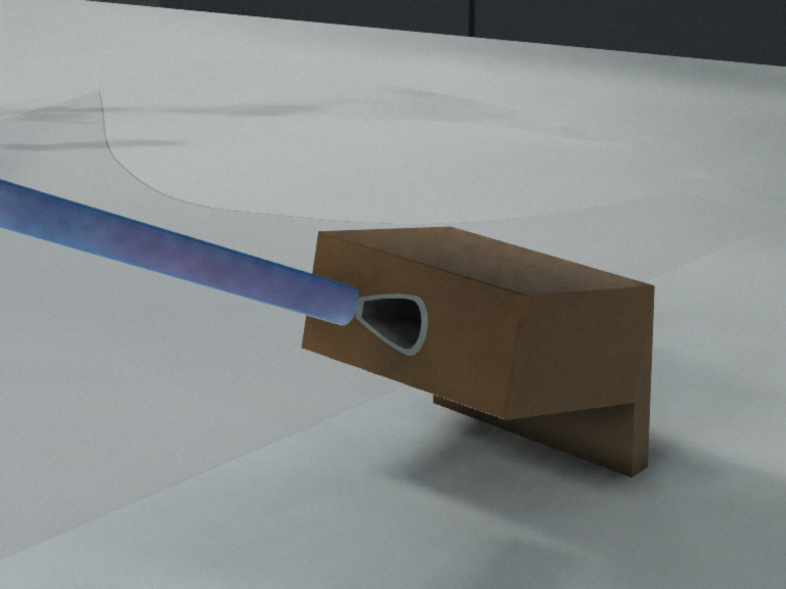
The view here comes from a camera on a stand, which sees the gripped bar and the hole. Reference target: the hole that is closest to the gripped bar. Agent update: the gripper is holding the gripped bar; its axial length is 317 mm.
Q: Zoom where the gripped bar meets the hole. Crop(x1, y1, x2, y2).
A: crop(220, 170, 520, 470)
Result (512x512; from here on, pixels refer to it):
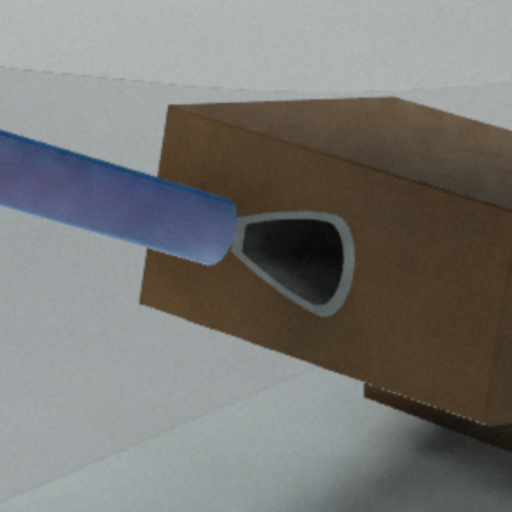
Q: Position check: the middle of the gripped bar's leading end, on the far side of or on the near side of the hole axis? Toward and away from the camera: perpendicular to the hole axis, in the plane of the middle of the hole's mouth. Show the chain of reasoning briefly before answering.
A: Leading end at (194, 223), hole at (292, 254)
Gap along the axis ≈ 17.5 mm
Pushed straight in, it lands at (300, 216)
Its miss has a component of 10.1 px to the near side
Scale that way ≈ 6.66 px/mm
Offset = 10.1 / 6.66 = 1.5 mm
Answer: Near side
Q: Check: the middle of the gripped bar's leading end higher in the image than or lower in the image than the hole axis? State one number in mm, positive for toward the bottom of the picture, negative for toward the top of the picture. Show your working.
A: Leading end at (194, 223), hole at (292, 254)
Gap along the axis ≈ 17.5 mm
Pushed straight in, it lands at (300, 216)
Its miss has a component of 37.2 px toward the top of the picture
Scale that way ≈ 8.85 px/mm
Offset = 37.2 / 8.85 = 4.2 mm
Answer: -4.2
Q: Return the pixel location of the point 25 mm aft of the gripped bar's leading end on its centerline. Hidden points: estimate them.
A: (29, 174)
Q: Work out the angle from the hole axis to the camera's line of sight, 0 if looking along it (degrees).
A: 41°
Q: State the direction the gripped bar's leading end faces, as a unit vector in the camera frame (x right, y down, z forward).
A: [0.68, 0.21, 0.71]
